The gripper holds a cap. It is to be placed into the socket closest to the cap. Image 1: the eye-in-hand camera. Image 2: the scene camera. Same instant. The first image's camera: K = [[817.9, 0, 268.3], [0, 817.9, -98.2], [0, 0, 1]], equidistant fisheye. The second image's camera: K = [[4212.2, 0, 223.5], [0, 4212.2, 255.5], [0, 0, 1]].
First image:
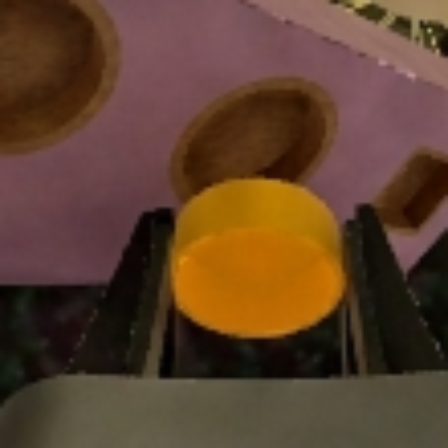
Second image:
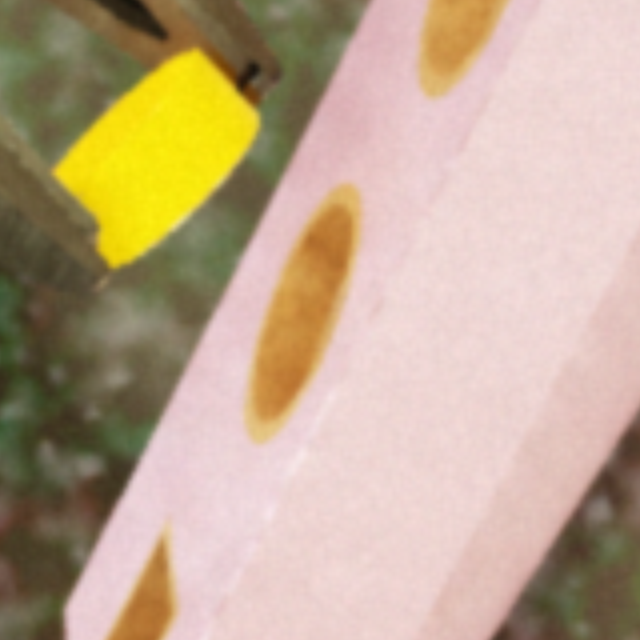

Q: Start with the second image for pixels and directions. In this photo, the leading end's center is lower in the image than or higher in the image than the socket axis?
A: higher

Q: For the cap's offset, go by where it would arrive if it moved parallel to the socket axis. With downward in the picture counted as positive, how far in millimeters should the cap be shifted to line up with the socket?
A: +8.9 mm

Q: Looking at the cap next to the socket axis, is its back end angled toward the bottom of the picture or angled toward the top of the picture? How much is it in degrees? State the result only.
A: up, 25°

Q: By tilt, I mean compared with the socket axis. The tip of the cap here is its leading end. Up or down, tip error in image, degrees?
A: Down 25°

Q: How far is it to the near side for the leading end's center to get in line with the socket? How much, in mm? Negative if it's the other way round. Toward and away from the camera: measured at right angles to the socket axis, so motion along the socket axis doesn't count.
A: 1.3
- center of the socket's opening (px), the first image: (256, 150)
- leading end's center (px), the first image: (256, 233)
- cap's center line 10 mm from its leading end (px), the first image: (255, 275)
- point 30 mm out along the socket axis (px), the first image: (327, 259)
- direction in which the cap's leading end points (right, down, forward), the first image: [0.00, -0.39, 0.92]
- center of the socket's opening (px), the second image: (302, 312)
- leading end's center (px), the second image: (183, 195)
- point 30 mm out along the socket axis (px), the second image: (91, 234)
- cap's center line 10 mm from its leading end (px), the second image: (130, 141)
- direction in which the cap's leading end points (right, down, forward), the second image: [0.68, 0.71, 0.19]
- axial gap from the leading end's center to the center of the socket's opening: 20.1 mm
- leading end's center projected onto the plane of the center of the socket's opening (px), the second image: (323, 248)
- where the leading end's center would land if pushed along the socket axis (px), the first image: (213, 160)

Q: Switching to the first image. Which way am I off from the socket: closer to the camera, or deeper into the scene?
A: Closer to the camera.

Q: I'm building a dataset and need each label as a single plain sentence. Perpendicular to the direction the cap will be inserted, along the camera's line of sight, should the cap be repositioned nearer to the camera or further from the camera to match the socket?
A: It should be repositioned further from the camera.
